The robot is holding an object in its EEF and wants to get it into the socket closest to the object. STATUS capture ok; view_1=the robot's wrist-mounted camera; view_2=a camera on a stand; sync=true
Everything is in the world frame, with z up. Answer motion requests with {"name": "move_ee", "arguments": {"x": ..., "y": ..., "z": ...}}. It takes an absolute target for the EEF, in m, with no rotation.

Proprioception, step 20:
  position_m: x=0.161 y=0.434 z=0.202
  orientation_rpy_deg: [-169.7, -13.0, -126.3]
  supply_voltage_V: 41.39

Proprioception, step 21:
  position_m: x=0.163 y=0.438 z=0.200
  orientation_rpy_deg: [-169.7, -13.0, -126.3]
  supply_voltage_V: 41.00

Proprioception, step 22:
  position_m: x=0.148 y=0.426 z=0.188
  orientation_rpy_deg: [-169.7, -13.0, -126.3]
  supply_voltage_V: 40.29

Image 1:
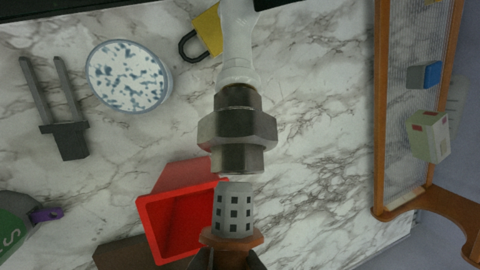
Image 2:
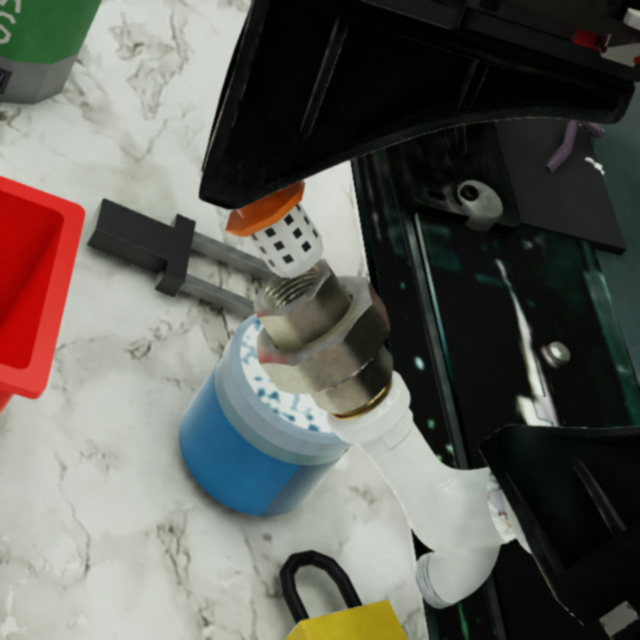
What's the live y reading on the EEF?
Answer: 0.426 m
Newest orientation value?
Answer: [-169.7, -13.0, -126.3]
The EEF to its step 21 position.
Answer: {"name": "move_ee", "arguments": {"x": 0.163, "y": 0.438, "z": 0.200}}
